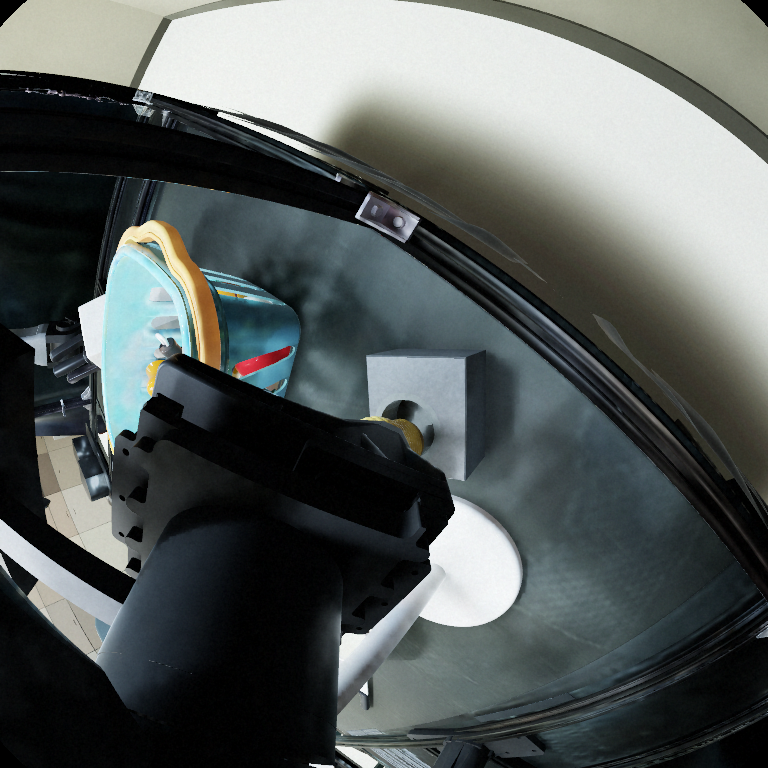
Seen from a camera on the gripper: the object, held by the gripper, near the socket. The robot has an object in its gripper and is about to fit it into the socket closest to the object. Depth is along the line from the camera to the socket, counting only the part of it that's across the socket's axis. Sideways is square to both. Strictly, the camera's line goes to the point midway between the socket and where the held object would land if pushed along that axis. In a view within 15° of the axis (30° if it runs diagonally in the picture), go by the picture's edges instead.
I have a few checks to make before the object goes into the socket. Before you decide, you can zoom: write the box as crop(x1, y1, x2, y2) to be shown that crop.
crop(330, 370, 480, 520)
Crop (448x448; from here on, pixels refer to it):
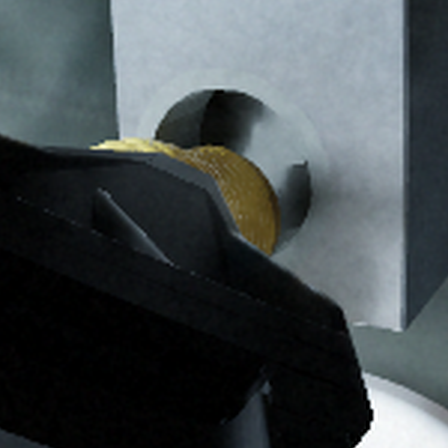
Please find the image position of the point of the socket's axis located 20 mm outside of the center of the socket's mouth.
(178, 207)
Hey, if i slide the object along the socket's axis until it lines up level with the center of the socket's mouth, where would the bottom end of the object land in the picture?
(238, 208)
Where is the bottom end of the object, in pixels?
(232, 212)
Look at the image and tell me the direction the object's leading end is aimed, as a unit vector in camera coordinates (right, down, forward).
[0.67, -0.08, 0.74]
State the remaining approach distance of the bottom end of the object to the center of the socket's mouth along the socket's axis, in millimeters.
3 mm
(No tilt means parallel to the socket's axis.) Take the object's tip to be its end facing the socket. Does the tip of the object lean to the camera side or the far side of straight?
It leans to the camera side, by 5.7°.
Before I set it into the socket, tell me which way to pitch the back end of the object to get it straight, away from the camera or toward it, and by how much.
Toward the camera by 5.7°
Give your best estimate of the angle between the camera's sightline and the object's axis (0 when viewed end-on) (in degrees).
40.6°
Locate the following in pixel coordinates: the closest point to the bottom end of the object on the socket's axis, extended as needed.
(221, 180)
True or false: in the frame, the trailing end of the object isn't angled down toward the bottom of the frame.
True
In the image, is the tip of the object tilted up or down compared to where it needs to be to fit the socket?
down
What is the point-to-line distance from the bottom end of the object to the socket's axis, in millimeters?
7 mm
